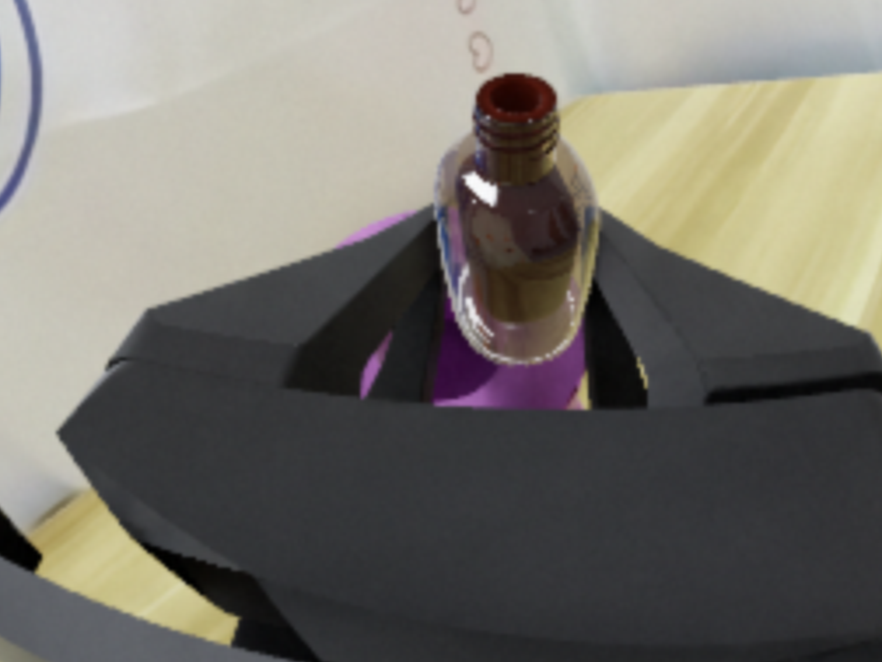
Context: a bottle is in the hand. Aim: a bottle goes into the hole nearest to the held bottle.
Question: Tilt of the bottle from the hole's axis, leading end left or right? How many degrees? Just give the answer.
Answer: Left, 1°
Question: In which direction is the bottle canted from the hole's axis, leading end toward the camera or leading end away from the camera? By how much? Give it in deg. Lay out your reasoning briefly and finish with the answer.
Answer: If it were straight, the bottle would be seen about 29° from end-on
It's seen about 34° from end-on
Its tail end leans 34 - 29 = 5° away from the camera, so its leading end points toward the camera
Answer: Toward, 5°
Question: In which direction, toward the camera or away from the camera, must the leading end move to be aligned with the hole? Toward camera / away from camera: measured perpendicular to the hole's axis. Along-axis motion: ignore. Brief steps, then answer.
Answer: Leading end at [514, 301], hole at [435, 326]
Gap along the axis ≈ 13.5 mm
Pushed straight in, it lands at [514, 330]
Its miss has a component of 10.9 px toward the camera
Scale that way ≈ 3.97 px/mm
Offset = 10.9 / 3.97 = 2.7 mm
Answer: Away
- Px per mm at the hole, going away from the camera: 3.9
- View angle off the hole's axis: 27°
